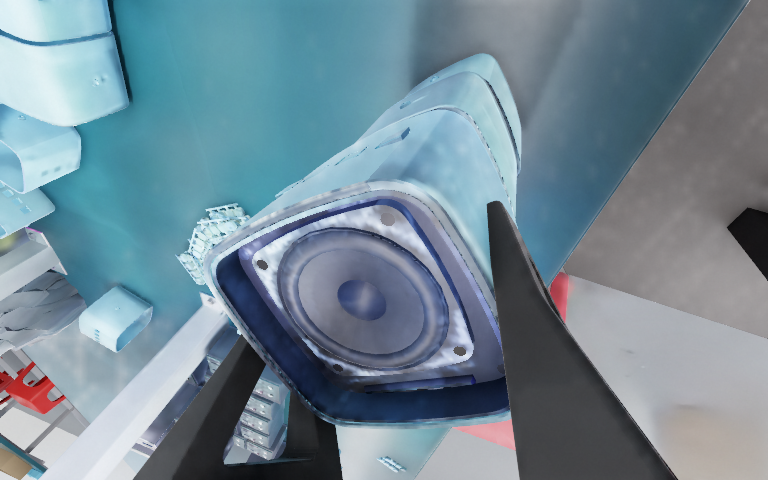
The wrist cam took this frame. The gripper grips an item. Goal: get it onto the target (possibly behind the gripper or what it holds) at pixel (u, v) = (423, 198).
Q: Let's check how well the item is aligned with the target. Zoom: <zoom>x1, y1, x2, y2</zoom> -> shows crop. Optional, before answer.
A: <zoom>210, 40, 650, 480</zoom>
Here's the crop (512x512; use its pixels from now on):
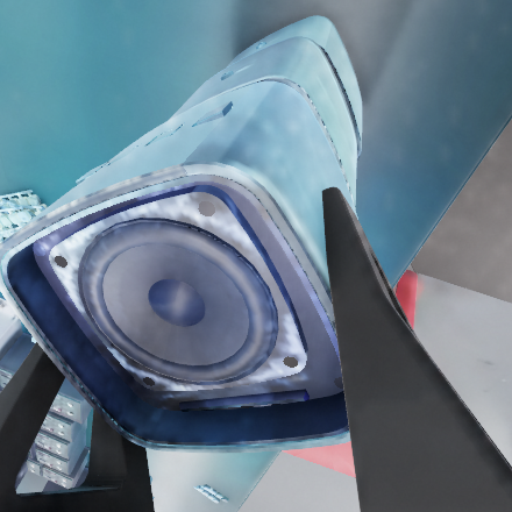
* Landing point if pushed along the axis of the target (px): [254, 167]
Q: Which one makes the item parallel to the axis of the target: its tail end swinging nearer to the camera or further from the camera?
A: Further
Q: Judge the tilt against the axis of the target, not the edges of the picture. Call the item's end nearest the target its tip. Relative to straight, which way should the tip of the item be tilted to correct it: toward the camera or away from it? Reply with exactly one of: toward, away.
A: toward
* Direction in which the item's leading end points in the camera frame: [0.29, -0.50, 0.81]
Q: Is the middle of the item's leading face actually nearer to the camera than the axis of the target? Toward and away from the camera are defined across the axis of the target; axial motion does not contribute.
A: Yes
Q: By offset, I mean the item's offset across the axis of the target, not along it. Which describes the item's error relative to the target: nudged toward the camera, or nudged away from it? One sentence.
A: It's nudged toward the camera.
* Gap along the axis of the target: 31.6 mm
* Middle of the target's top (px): [248, 184]
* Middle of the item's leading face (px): [235, 210]
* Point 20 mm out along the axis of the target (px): [237, 210]
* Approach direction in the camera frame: [0.30, -0.59, 0.75]
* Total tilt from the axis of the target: 6°
